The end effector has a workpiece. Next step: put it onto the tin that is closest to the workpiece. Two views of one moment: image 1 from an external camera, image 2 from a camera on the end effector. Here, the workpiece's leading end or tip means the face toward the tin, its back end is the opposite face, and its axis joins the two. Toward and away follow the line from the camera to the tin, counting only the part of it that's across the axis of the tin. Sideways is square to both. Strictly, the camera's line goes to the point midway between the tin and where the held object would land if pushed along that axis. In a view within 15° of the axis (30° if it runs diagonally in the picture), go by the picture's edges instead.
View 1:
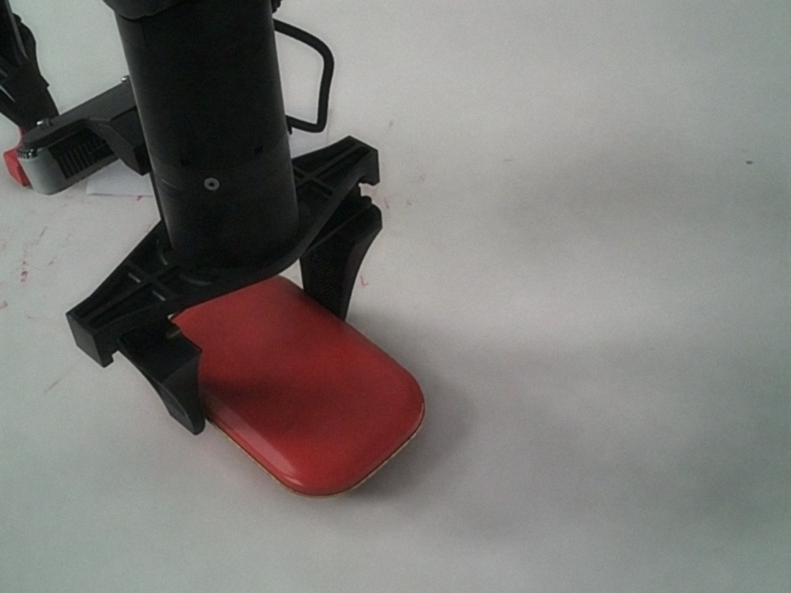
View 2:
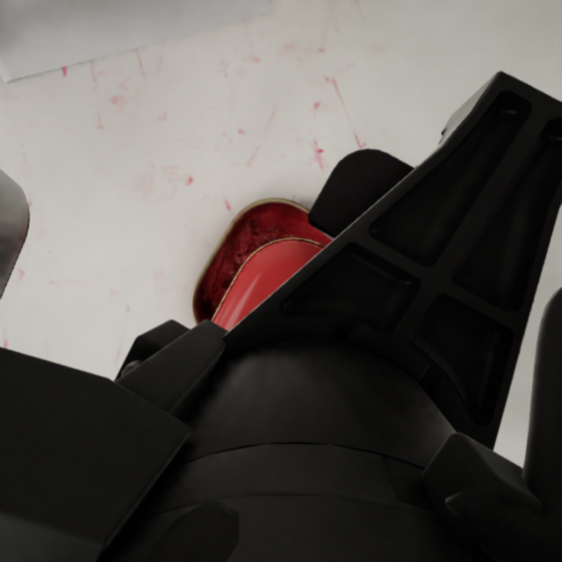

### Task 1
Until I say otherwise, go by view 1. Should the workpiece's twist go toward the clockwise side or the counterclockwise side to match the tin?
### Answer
clockwise
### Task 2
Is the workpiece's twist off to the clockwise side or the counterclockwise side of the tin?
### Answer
counterclockwise
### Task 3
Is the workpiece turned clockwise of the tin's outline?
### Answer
No.
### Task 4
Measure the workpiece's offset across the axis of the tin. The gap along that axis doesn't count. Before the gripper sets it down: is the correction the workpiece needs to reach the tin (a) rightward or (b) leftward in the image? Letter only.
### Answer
b
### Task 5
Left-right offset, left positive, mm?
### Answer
-1.5 mm
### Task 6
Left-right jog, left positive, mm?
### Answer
1.5 mm
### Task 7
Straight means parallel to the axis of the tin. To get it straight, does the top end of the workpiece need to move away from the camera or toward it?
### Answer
Away
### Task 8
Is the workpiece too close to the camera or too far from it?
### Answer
Too close
